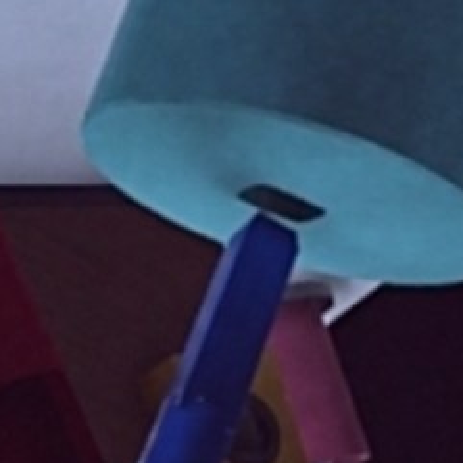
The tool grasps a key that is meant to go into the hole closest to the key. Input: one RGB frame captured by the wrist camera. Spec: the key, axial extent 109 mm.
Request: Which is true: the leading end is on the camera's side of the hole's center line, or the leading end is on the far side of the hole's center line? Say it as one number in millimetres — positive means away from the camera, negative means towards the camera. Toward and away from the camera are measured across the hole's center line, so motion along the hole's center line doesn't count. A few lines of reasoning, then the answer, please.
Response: Leading end at (269, 227), hole at (280, 204)
Gap along the axis ≈ 3.2 mm
Pushed straight in, it lands at (275, 206)
Its miss has a component of 3.9 px away from the camera
Scale that way ≈ 2.21 px/mm
Offset = 3.9 / 2.21 = 1.8 mm
Answer: +1.8
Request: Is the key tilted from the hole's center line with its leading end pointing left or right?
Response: right
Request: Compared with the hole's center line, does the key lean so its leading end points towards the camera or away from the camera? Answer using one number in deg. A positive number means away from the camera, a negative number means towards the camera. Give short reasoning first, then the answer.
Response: If it were straight, the key would be seen about 73° from end-on
It's seen about 62° from end-on
Its back end leans 73 - 62 = 11° towards the camera, so its leading end points away from the camera
Answer: +11
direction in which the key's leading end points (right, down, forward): [0.37, -0.78, 0.51]
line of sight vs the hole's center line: 72°
